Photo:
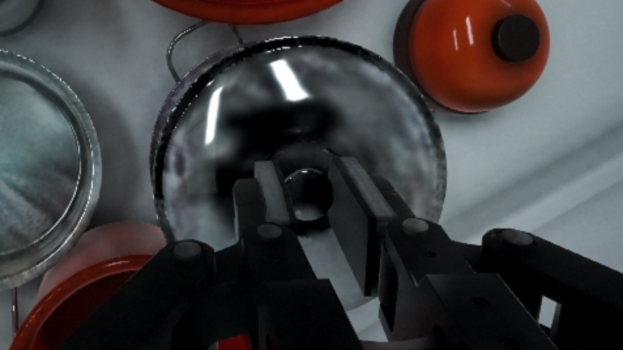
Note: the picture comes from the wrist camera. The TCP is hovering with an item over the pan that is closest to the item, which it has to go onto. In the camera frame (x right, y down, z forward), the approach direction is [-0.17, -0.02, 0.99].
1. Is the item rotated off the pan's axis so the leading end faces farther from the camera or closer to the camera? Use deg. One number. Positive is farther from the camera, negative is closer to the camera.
6
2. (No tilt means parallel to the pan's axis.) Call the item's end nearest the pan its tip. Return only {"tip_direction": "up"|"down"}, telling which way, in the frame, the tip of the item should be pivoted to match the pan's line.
{"tip_direction": "down"}
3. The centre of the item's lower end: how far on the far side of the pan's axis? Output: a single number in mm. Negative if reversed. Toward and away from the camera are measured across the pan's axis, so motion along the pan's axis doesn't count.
-9
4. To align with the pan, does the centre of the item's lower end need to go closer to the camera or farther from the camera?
farther
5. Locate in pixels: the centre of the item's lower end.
[299, 182]
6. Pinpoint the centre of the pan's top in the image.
[266, 159]
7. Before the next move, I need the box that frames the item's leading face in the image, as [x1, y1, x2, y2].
[152, 35, 445, 319]
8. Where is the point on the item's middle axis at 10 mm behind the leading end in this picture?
[306, 192]
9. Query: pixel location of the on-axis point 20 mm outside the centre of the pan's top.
[282, 164]
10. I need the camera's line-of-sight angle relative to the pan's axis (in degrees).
19°
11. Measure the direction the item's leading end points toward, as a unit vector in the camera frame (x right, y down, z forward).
[0.00, -0.15, 0.99]
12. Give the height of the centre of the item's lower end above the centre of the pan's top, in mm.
62 mm
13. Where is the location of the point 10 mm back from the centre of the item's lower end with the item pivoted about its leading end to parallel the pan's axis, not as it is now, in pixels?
[311, 187]
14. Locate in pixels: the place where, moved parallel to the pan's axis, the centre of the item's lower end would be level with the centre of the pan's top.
[244, 161]
